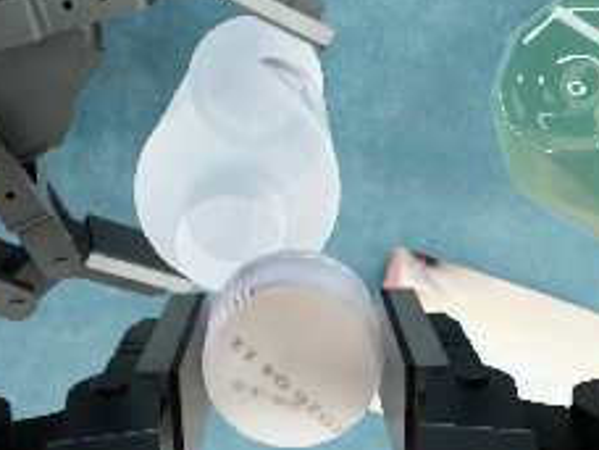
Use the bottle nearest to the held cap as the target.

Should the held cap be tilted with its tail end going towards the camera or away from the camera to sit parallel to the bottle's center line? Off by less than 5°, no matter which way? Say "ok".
Away

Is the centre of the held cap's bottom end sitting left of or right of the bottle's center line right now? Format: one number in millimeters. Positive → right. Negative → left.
+14.5

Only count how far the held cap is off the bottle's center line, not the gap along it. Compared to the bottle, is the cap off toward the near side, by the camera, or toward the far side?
Toward the far side, 3.0 mm.

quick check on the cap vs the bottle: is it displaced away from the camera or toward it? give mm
away from the camera, 3.0 mm

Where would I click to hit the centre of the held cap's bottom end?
(293, 329)

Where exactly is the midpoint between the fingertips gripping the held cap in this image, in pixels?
(294, 351)

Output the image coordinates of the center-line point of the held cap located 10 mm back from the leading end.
(293, 350)

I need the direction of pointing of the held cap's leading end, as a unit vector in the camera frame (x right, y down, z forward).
[-0.01, -0.21, 0.98]

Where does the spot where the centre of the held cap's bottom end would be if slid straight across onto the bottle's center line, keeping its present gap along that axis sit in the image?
(219, 312)

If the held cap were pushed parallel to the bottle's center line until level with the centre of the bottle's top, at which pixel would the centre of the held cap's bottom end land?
(290, 260)

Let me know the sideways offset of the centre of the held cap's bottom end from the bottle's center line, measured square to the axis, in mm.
14.8
